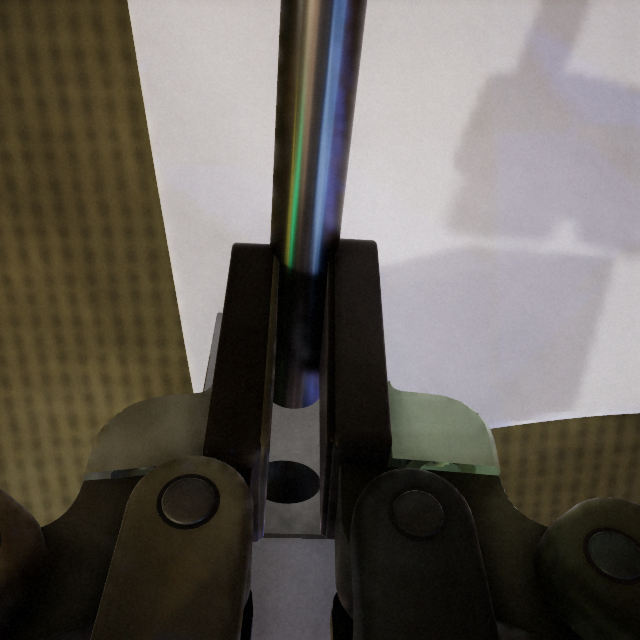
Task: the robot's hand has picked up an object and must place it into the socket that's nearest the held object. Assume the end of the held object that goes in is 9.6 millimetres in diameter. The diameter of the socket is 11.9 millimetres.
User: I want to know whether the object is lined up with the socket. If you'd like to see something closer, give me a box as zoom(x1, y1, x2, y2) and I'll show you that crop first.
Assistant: zoom(100, 260, 450, 610)
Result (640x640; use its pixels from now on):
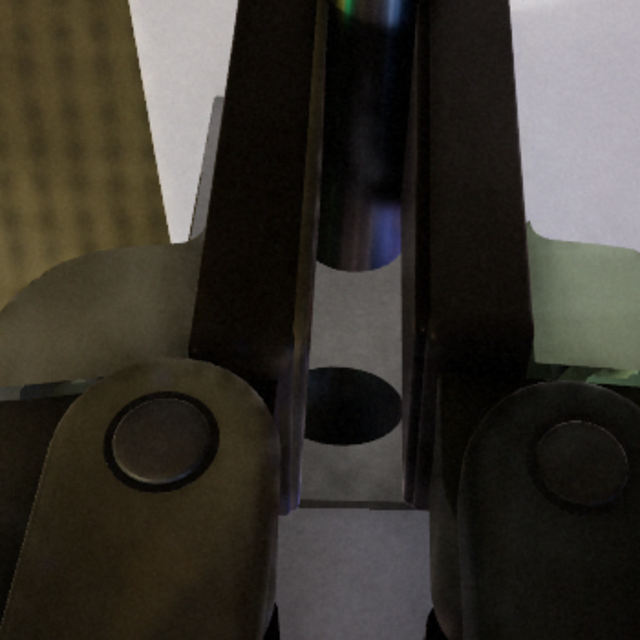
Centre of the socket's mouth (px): (338, 404)
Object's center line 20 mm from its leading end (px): (366, 61)
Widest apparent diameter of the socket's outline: 130 px
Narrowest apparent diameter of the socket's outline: 78 px
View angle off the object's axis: 46°
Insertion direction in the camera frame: [-0.08, 0.92, 0.39]
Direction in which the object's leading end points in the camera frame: [-0.08, 0.78, 0.62]
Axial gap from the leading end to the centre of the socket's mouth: 15 mm
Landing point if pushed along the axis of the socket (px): (341, 381)
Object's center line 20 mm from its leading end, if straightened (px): (369, 30)

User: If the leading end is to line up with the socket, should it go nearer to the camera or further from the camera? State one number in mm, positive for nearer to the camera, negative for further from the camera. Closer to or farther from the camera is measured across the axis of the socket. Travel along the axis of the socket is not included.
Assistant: 4

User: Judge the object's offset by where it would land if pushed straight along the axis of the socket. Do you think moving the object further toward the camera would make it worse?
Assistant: No

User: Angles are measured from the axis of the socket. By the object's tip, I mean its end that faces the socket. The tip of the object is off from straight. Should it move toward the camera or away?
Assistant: toward

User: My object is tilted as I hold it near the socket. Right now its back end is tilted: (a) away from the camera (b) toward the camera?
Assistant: b
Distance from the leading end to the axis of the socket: 4 mm
